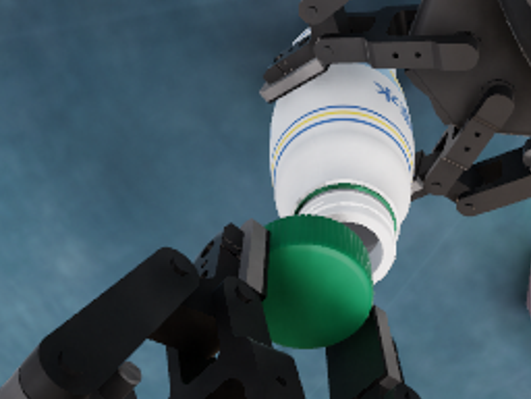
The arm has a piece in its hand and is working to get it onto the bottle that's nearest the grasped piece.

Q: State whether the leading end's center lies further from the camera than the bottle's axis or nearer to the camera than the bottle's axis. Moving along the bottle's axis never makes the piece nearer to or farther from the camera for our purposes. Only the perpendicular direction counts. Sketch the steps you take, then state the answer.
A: Leading end at x=305, y=269, bottle at x=344, y=254
Gap along the axis ≈ 12.2 mm
Pushed straight on, it lands at x=306, y=248
Its miss has a component of 5.4 px nearer to the camera
Scale that way ≈ 2.4 px/mm
Offset = 5.4 / 2.4 = 2.3 mm
Final answer: nearer
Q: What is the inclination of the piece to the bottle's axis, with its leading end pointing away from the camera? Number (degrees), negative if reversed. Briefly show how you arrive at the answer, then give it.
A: If it were straight, the piece would be seen about 37° from end-on
It's seen about 34° from end-on
Its back end leans 37 - 34 = 3° nearer to the camera, so its leading end points further from the camera
Final answer: +3
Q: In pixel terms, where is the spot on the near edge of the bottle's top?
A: x=345, y=211
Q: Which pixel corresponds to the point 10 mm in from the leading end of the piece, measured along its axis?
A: x=305, y=287
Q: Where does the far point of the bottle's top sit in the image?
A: x=343, y=293
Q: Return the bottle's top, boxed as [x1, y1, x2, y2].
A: [294, 211, 395, 292]
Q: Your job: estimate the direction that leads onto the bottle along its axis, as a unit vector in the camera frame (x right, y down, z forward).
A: [0.01, -0.29, 0.96]
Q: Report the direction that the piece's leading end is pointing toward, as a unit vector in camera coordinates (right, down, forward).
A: [-0.03, -0.26, 0.97]
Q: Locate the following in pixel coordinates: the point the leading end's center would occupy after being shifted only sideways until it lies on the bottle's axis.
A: x=345, y=275
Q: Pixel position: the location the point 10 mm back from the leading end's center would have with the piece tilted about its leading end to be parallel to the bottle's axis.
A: x=304, y=288
